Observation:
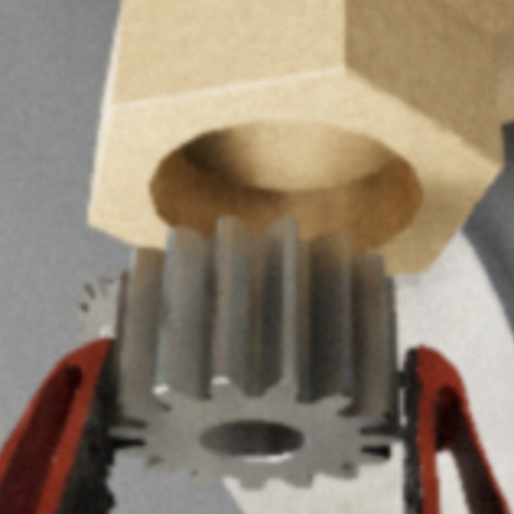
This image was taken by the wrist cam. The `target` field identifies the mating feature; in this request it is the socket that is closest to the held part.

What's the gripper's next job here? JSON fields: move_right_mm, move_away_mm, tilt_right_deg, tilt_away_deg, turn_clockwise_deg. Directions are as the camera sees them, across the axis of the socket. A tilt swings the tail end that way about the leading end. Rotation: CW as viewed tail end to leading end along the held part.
{"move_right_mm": 4.0, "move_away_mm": -4.4, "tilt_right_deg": 0, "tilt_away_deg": 1, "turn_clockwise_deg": 0}
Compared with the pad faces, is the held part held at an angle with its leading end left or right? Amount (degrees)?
0°
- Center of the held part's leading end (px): (257, 285)
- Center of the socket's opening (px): (285, 198)
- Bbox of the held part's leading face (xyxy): [122, 214, 394, 345]
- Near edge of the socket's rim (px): (288, 119)
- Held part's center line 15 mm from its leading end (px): (254, 375)
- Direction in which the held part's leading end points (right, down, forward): [0.04, -0.82, 0.57]
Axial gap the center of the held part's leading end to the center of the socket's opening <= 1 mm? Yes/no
No
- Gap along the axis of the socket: 13.3 mm
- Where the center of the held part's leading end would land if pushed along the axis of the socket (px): (259, 212)
